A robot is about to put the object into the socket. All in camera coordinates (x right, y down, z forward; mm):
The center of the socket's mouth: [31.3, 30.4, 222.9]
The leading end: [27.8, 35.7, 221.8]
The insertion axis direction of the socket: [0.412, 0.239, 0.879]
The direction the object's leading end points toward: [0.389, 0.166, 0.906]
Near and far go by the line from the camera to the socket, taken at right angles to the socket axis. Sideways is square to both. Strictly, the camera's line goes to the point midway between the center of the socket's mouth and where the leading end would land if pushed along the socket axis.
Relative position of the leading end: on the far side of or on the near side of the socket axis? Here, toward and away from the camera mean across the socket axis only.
far side

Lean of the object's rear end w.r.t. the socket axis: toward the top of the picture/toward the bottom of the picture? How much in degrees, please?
4 deg down

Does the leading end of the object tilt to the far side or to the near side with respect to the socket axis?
far side

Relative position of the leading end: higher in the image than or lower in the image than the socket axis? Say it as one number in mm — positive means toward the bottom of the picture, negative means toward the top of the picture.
6.2
